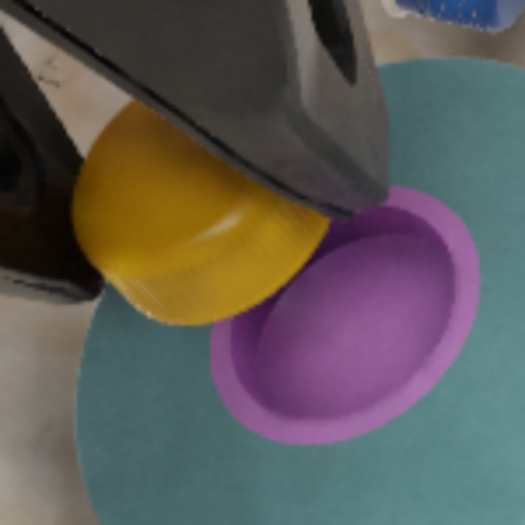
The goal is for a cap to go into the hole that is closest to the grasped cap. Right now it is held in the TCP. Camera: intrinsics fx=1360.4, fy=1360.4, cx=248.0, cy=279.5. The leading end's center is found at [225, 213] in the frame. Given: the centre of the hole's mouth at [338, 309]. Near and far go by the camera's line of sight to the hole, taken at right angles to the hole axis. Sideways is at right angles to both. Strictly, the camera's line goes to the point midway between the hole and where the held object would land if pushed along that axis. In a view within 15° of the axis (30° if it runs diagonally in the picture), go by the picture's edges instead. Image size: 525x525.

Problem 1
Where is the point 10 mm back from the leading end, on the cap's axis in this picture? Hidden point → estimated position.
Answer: [179, 163]
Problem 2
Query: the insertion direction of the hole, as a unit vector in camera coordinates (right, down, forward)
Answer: [0.48, 0.52, 0.70]
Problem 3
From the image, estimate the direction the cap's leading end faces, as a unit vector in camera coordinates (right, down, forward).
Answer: [0.49, 0.51, 0.71]
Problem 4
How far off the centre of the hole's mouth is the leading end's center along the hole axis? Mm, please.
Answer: 20.8 mm
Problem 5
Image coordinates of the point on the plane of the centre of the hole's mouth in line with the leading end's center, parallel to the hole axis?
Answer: [307, 305]
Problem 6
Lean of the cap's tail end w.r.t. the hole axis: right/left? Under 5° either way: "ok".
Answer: ok
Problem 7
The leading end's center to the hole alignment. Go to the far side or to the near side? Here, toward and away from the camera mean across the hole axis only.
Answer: Near side
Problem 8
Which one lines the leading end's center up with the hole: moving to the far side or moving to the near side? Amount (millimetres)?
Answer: Near side, 3.9 mm
